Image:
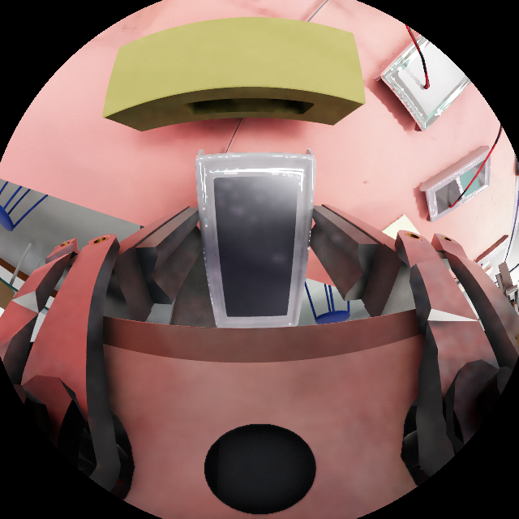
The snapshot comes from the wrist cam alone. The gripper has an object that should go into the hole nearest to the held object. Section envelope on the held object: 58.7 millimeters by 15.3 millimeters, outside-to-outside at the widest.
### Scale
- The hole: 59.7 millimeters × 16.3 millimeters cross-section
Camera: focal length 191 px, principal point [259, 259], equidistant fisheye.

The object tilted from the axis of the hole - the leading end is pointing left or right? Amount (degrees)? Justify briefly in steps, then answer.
Leading end at [255, 146]
50 mm back along its center line: [256, 239]
If it were straight, that would be at [254, 242]
The difference has a component of 2.1 px right
At about 1.84 px/mm, that's 2.1 / 1.84 = 1.1 mm
Its tail end leans asin(1.1 / 50) = 1° that way, so its leading end points left
Final answer: left, 1°
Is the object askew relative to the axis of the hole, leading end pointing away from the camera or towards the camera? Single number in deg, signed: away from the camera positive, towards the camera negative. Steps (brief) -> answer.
Leading end at [255, 146]
50 mm back along its center line: [256, 239]
If it were straight, that would be at [254, 242]
The difference has a component of 2.5 px away from the camera
At about 0.49 px/mm, that's 2.5 / 0.49 = 5.1 mm
Its tail end leans asin(5.1 / 50) = 6° that way, so its leading end points towards the camera
Final answer: -6
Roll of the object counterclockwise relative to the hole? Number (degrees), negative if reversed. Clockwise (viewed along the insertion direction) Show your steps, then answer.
Across its leading end, its midline runs from [200, 149] to [310, 149]
Matched to the hole, that would run from [200, 149] to [311, 148]
So it's rolled about 1° clockwise
Final answer: -1
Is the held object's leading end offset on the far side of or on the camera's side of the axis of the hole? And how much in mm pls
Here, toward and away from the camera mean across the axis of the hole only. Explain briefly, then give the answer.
Leading end at [255, 146], hole at [247, 105]
Gap along the axis ≈ 19.5 mm
Pushed straight in, it lands at [256, 111]
Its miss has a component of 6.4 px away from the camera
Scale that way ≈ 0.77 px/mm
Offset = 6.4 / 0.77 = 8.3 mm
Final answer: far side, 8.3 mm
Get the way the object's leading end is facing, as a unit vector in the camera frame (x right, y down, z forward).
[0.00, -0.89, -0.45]
